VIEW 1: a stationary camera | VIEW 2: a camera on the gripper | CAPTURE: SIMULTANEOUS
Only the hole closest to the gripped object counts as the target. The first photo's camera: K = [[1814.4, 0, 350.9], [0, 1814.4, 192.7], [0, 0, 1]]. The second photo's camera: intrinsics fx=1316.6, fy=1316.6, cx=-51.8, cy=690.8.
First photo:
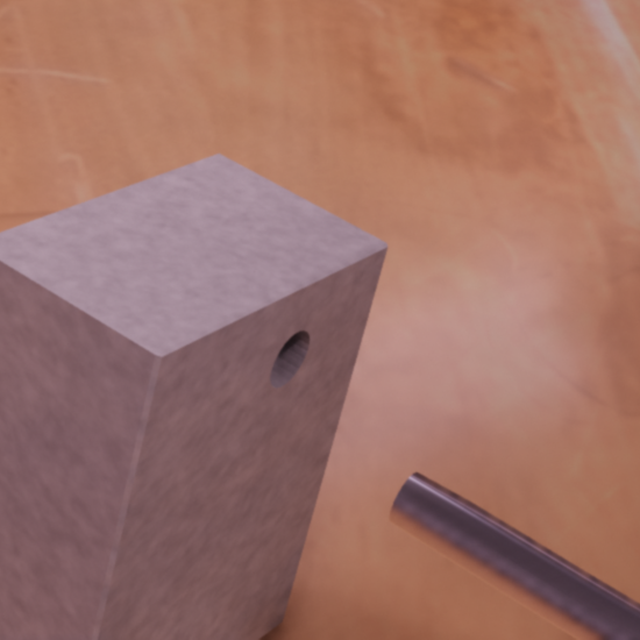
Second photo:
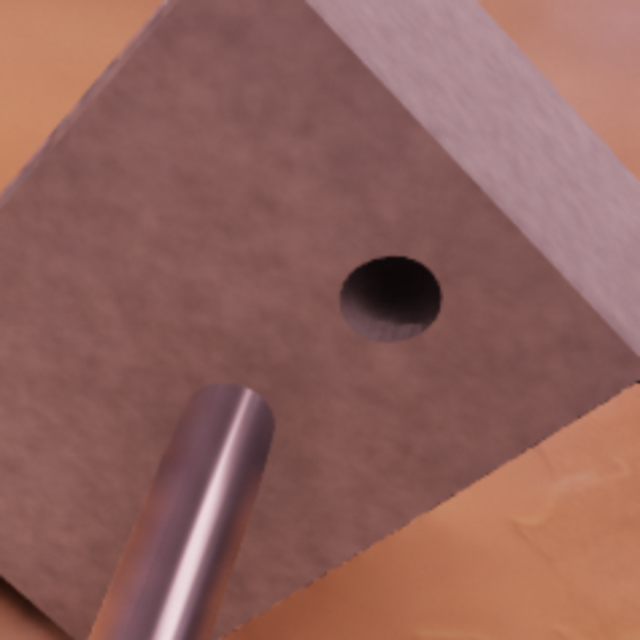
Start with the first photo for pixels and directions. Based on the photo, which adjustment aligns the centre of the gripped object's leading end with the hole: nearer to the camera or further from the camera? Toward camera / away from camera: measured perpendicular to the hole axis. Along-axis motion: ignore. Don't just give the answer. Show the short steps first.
The first photo: leading end at (403, 497), hole at (290, 359)
The second photo: leading end at (227, 421), hole at (389, 300)
Let g be the gap along the axis, d the offset away from the first photo's camera, and s the offset downward in the first photo
s ≈ 8.4 mm
In the first photo it looks 22.8 mm out along the axis: 0.91 g + 0.41 d - 0.01 s = 22.8
In the second photo it looks 12.1 mm out along the axis: 0.47 g + 0.82 d + 0.33 s = 12.1
Solving: g = 27.0 mm, d = -4.1 mm
So: further

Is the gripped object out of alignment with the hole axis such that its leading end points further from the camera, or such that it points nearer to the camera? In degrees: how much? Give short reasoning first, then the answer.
If it were straight, the gripped object would be seen about 71° from end-on
It's seen about 76° from end-on
Its back end leans 76 - 71 = 5° further from the camera, so its leading end points nearer to the camera
So: 5° nearer
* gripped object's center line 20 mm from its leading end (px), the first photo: (531, 570)
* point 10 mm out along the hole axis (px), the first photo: (345, 391)
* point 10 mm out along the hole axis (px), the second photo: (372, 353)
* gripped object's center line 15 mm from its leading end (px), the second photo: (188, 542)
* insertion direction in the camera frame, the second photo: [0.37, -0.67, 0.64]
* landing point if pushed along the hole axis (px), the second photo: (294, 270)
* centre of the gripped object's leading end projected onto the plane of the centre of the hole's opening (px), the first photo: (249, 404)

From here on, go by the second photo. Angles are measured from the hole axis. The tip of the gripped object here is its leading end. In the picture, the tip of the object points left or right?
left
